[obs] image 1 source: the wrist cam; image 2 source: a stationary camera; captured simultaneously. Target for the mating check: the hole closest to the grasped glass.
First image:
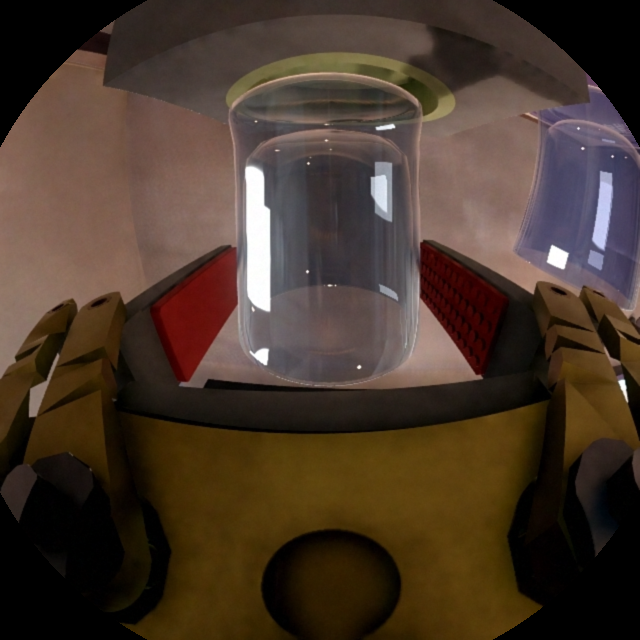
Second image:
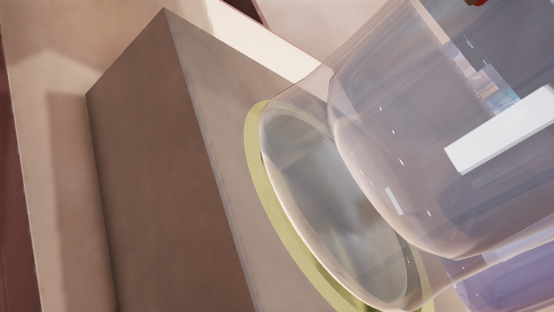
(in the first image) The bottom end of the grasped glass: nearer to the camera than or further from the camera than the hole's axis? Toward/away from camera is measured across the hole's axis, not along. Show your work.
The first image: leading end at [325, 105], hole at [340, 102]
The second image: leading end at [339, 202], hole at [346, 212]
Let g be the gap along the axis, d the offset away from the first image's camera, and s the offset to the right in the first image
s ≈ -5.0 mm
In the first image it looks 1.2 mm out along the axis: 0.95 g + 0.32 d + 0.01 s = 1.2
In the second image it looks -3.1 mm across the axis (down is positive): 0.89 d + 0.45 s = -3.1
Solving: g = 1.6 mm, d = -1.0 mm
Final answer: nearer
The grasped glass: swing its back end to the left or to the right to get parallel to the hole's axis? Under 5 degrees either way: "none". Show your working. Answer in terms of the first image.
Leading end at [325, 105]
50 mm back along its center line: [328, 241]
If it were straight, that would be at [326, 242]
The difference has a component of 2.1 px to the right
At about 2.77 px/mm, that's 2.1 / 2.77 = 0.8 mm
Its back end leans asin(0.8 / 50) = 1° that way, so its leading end points to the left
Final answer: none
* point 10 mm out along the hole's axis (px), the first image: [340, 127]
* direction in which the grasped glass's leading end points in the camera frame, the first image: [-0.02, -0.85, -0.52]
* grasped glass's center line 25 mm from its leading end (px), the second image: [421, 147]
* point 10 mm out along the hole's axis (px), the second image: [376, 191]
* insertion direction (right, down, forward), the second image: [-0.71, 0.57, 0.42]
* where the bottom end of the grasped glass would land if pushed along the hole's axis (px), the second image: [334, 205]
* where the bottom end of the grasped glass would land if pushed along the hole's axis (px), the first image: [325, 101]
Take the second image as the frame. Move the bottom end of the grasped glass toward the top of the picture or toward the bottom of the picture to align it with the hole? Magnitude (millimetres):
3.1 mm down
